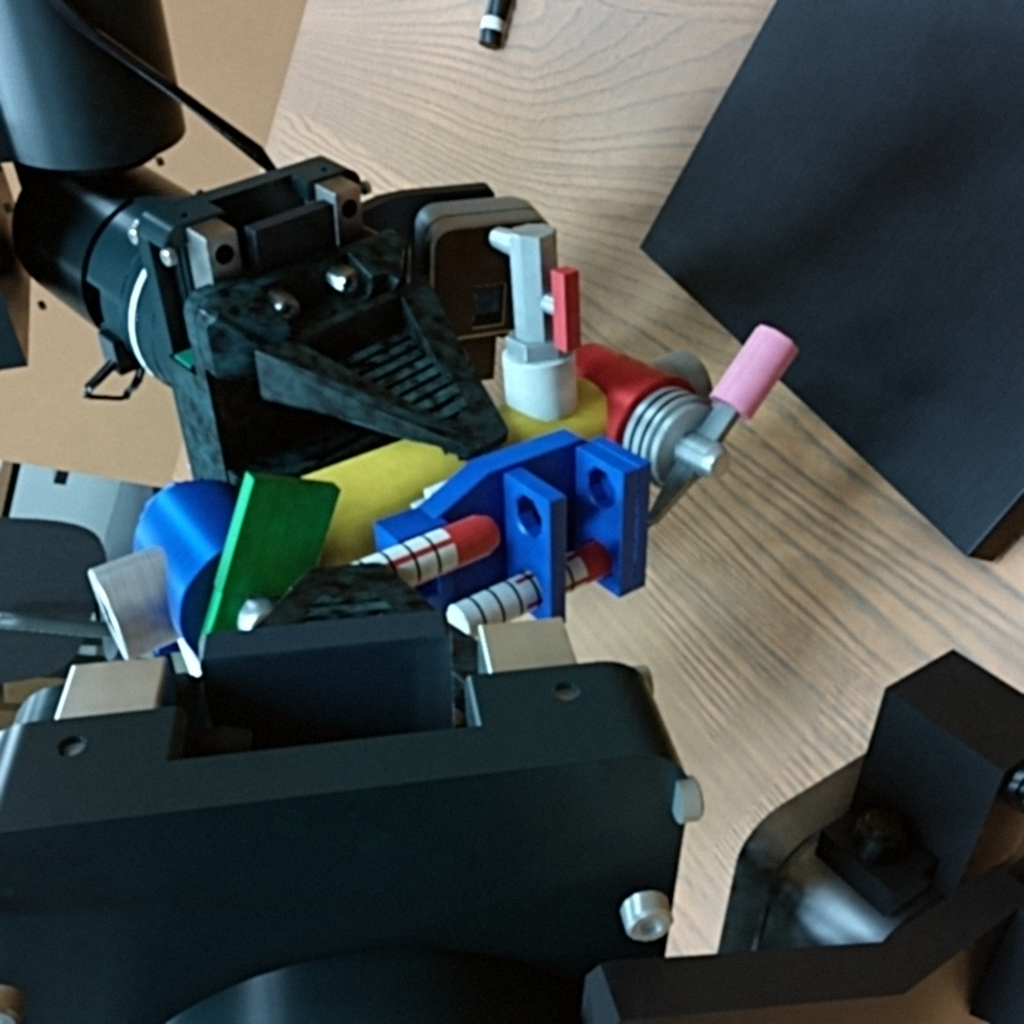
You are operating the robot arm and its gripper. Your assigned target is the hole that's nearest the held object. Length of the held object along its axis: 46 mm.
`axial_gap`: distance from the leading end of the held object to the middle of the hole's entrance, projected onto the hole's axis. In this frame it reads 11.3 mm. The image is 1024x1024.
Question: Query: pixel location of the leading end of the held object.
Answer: (491, 530)

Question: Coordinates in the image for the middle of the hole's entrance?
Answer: (527, 517)

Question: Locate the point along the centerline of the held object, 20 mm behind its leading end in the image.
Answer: (413, 562)

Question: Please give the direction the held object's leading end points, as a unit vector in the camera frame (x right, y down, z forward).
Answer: [0.79, -0.32, 0.52]

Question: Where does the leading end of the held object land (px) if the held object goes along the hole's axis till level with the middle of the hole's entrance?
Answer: (533, 513)

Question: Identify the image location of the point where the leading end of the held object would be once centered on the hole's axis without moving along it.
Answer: (486, 533)

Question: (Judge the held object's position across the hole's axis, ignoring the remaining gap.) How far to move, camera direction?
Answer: 3.0 mm away from the camera.

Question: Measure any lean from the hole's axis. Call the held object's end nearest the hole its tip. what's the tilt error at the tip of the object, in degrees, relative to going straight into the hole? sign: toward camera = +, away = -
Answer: -3°

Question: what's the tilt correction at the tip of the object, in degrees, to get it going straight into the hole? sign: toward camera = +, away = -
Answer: +3°

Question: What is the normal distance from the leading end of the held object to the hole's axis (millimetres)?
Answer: 3.0 mm
